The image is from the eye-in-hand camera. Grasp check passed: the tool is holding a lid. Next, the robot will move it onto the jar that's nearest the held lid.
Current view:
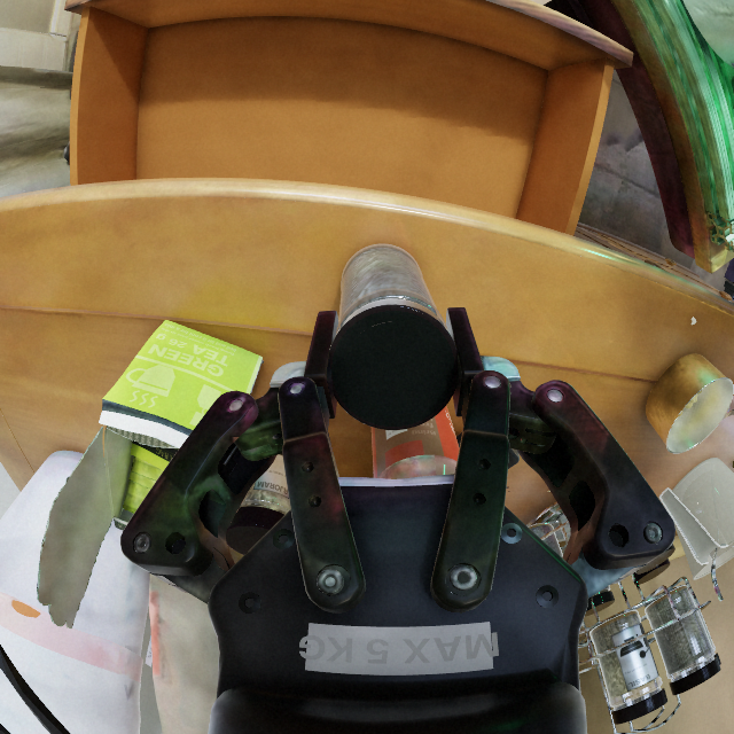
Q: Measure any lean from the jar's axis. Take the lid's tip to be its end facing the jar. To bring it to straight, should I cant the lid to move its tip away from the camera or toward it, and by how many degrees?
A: Tip toward the camera, 16°

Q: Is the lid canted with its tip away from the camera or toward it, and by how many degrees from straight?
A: Tip away from the camera, 16°

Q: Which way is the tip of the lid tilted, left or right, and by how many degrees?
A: Right, 3 degrees

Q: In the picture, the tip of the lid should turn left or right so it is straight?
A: left

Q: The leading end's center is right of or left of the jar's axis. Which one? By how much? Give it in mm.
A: 0.5 mm left

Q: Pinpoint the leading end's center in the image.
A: (393, 359)

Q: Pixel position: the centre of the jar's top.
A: (393, 350)

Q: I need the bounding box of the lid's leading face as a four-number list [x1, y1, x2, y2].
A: [332, 298, 454, 415]

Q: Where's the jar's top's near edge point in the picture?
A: (384, 297)

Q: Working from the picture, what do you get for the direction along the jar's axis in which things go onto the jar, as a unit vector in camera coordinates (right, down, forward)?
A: [-0.03, -0.56, 0.83]

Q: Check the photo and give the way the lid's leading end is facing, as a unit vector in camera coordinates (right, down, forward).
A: [0.07, -0.33, 0.94]

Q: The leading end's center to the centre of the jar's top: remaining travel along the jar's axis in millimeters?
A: 6.5 mm

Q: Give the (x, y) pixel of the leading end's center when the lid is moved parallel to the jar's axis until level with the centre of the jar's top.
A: (391, 350)
